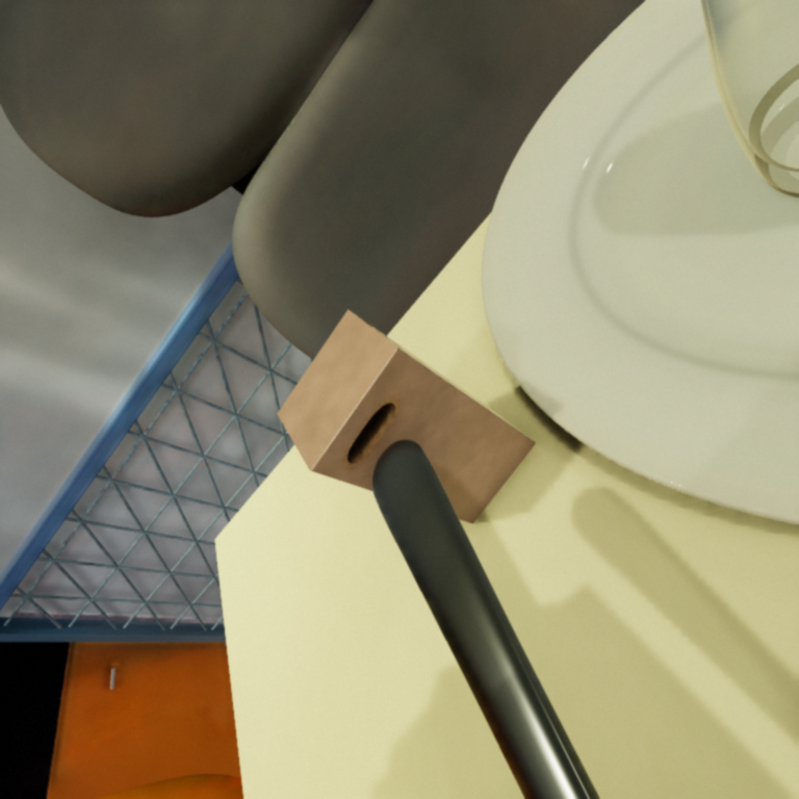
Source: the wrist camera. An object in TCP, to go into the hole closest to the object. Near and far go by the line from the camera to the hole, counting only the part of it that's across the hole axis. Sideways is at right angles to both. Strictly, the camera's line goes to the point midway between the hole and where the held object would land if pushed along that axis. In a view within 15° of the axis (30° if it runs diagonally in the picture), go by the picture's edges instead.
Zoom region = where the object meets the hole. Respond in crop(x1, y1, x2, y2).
crop(310, 360, 680, 730)
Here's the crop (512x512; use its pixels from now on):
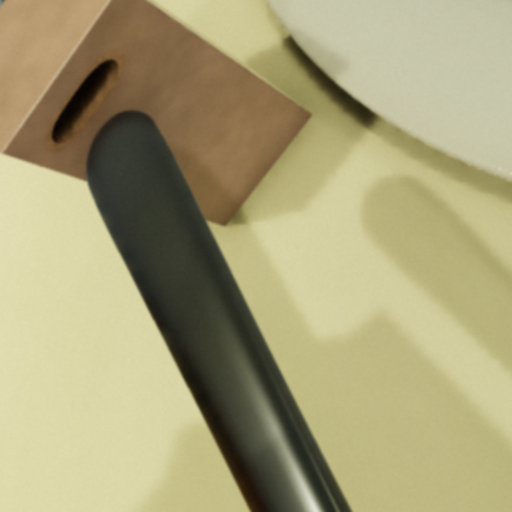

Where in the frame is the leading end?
(105, 125)

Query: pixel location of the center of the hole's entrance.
(85, 101)

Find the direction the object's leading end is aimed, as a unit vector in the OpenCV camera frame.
[-0.35, -0.53, 0.77]

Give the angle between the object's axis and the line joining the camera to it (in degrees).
44

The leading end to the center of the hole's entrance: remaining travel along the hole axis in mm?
11.8 mm

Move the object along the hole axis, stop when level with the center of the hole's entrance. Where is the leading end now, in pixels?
(81, 97)

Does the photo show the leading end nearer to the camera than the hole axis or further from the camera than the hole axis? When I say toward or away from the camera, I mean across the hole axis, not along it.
nearer

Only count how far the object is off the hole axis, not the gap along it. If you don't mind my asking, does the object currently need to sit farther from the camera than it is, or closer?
farther

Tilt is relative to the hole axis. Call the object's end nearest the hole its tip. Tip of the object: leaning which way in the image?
Right

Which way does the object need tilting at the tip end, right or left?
Left
